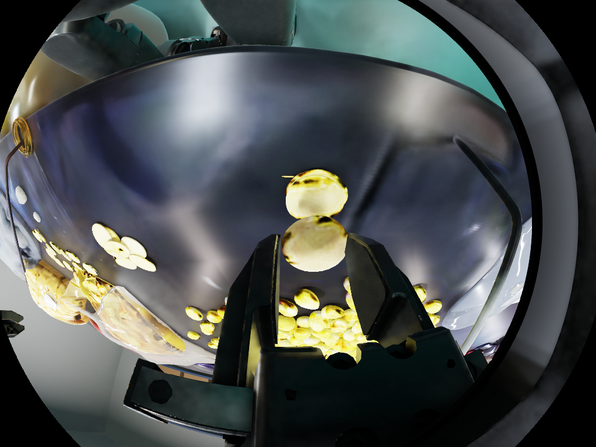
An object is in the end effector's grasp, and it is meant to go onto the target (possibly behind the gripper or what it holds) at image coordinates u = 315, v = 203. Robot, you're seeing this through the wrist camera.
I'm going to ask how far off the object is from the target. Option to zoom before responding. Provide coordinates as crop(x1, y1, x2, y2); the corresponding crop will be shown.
crop(250, 150, 390, 290)
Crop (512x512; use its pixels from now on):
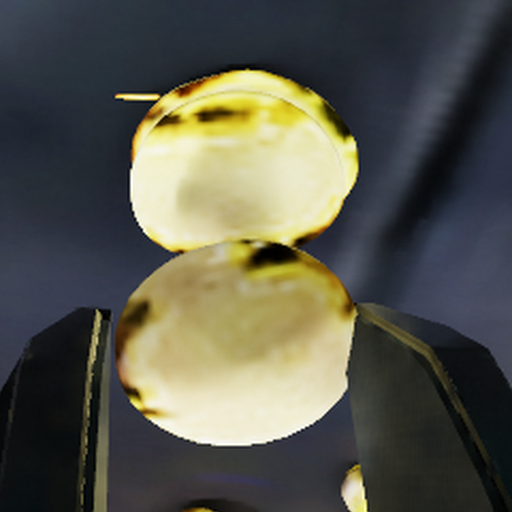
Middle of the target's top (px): (237, 195)
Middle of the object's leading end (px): (240, 343)
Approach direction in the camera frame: [0.04, -0.69, 0.73]
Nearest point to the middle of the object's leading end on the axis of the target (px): (241, 313)
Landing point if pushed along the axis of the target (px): (236, 225)
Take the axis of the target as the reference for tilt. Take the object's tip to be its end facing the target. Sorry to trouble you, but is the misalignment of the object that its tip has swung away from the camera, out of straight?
Yes
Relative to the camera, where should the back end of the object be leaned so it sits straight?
Away from the camera
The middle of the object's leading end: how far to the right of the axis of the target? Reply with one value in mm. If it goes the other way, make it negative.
0
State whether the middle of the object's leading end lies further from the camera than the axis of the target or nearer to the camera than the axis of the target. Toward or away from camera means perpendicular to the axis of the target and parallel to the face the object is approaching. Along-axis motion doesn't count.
Further
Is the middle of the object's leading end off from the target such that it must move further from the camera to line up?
No
